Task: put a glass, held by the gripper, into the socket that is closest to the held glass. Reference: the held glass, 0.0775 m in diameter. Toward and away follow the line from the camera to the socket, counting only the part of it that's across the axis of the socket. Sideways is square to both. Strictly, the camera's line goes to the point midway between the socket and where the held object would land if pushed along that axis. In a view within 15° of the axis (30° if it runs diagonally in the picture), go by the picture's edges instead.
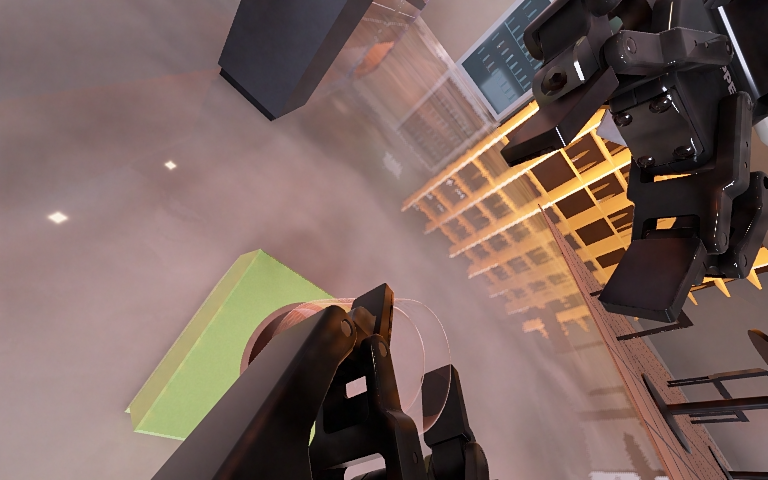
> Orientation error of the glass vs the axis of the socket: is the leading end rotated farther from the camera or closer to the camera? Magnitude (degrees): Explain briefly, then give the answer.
Leading end at (319, 353)
50 mm back along its center line: (361, 357)
If it were straight, that would be at (365, 365)
The difference has a component of 5.2 px closer to the camera
At about 1.21 px/mm, that's 5.2 / 1.21 = 4.3 mm
Its back end leans asin(4.3 / 50) = 5° that way, so its leading end points farther from the camera
So: Farther, 5°
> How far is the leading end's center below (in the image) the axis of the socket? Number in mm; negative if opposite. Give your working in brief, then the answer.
Leading end at (319, 353), socket at (298, 357)
Gap along the axis ≈ 35.5 mm
Pushed straight in, it lands at (296, 347)
Its miss has a component of 8.9 px up in the image
Scale that way ≈ 1.36 px/mm
Offset = 8.9 / 1.36 = 6.5 mm
So: -6.5
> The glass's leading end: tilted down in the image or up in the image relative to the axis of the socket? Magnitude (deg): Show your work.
Leading end at (319, 353)
50 mm back along its center line: (361, 357)
If it were straight, that would be at (365, 365)
The difference has a component of 6.6 px up in the image
At about 1.83 px/mm, that's 6.6 / 1.83 = 3.6 mm
Its back end leans asin(3.6 / 50) = 4° that way, so its leading end points down in the image
So: Down, 4°
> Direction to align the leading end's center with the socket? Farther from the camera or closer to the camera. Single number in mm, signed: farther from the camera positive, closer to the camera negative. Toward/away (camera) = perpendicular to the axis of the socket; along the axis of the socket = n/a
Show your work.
Leading end at (319, 353), socket at (298, 357)
Gap along the axis ≈ 35.5 mm
Pushed straight in, it lands at (296, 347)
Its miss has a component of 5.2 px closer to the camera
Scale that way ≈ 1.06 px/mm
Offset = 5.2 / 1.06 = 4.9 mm
So: 4.9
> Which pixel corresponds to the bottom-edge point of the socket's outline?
(277, 411)
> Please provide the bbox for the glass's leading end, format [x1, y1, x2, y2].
[265, 300, 361, 416]
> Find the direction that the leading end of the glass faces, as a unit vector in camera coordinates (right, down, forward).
[-0.68, 0.26, 0.69]
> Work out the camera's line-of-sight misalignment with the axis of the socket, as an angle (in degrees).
31°
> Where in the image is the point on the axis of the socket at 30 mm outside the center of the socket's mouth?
(317, 363)
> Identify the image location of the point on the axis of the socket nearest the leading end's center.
(321, 364)
